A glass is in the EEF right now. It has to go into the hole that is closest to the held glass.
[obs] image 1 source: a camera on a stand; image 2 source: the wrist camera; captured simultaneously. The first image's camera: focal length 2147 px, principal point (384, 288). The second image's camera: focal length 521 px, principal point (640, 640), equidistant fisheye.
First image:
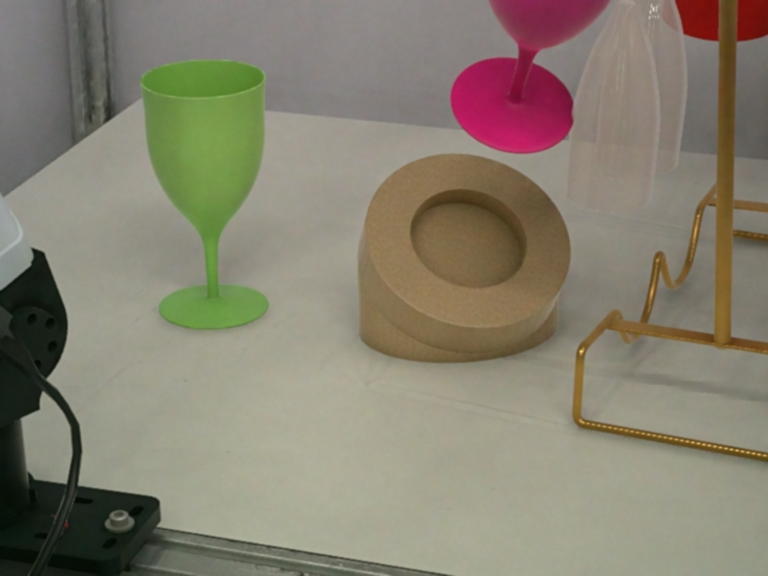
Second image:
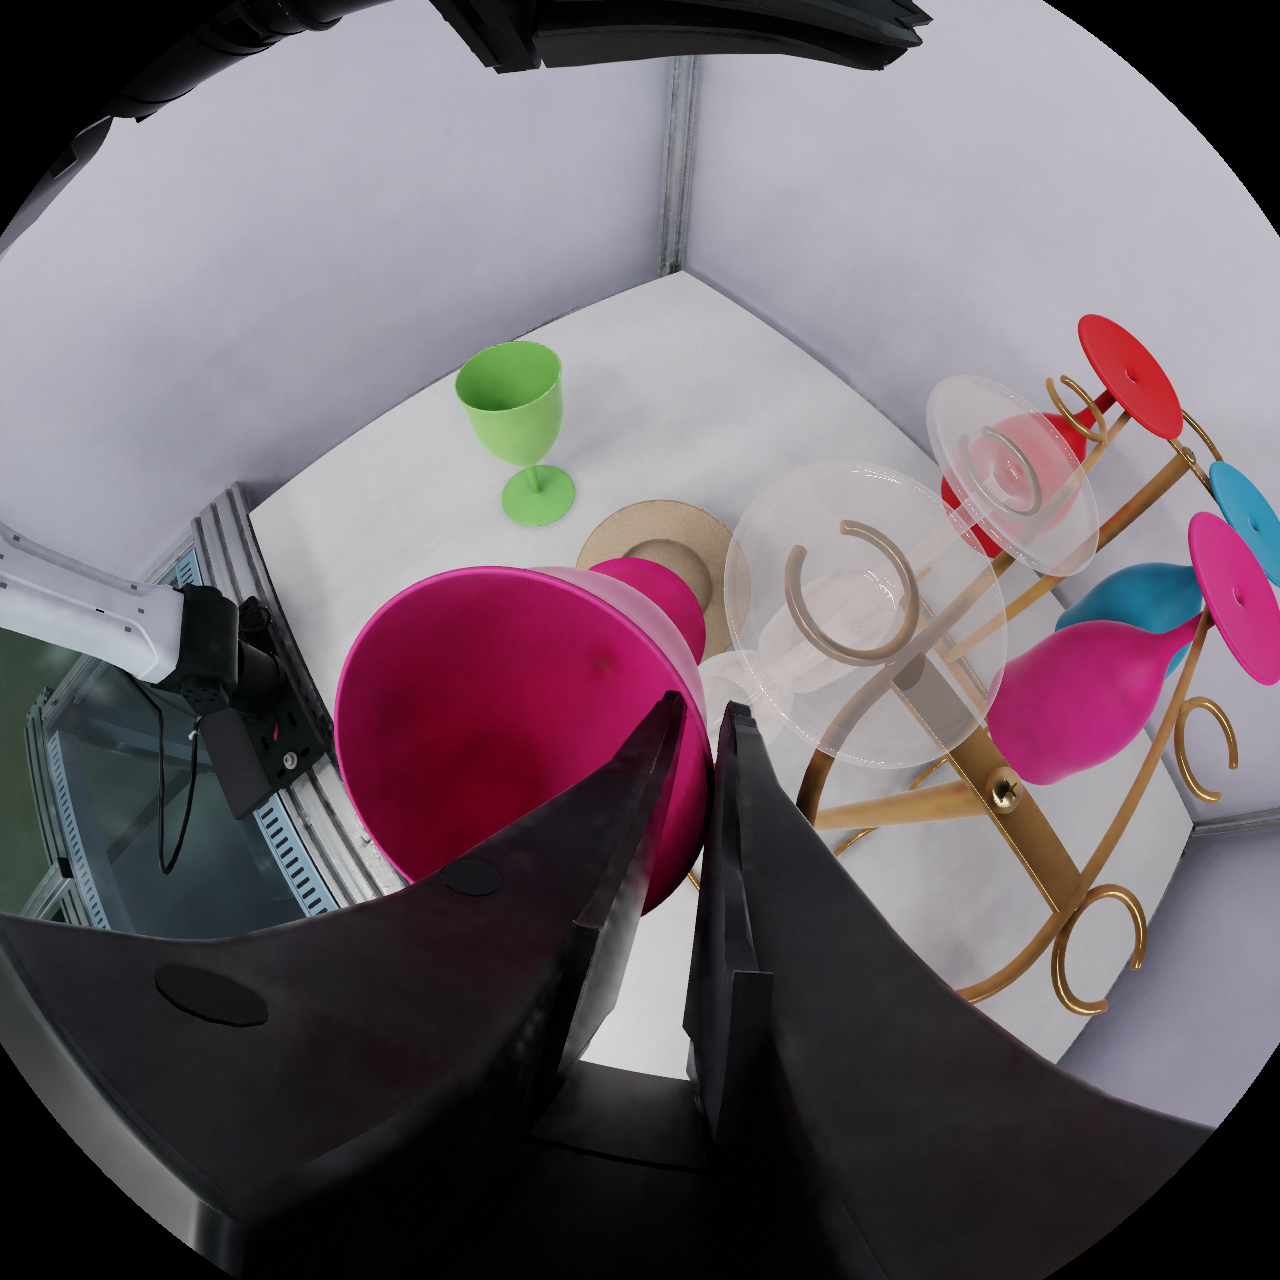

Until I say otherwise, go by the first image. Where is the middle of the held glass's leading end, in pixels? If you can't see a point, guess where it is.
(512, 105)
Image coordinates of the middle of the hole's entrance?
(468, 237)
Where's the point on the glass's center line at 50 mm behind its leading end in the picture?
(527, 49)
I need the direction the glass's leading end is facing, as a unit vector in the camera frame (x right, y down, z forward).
[-0.13, 0.59, 0.79]
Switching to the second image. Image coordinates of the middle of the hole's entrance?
(660, 590)
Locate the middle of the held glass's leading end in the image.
(628, 634)
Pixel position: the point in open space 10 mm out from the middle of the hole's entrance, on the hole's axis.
(659, 592)
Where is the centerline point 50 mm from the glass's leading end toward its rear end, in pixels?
(609, 655)
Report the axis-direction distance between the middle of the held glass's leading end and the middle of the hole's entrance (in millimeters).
142.4 mm
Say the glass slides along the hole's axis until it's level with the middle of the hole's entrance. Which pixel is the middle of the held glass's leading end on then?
(658, 589)
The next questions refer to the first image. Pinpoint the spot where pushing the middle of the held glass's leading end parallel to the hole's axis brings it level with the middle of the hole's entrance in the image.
(465, 237)
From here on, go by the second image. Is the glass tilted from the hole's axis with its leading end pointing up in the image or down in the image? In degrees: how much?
down, 4.2 degrees
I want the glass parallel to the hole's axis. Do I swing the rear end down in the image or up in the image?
down
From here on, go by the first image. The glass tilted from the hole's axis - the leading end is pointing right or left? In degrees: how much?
right, 3.0 degrees
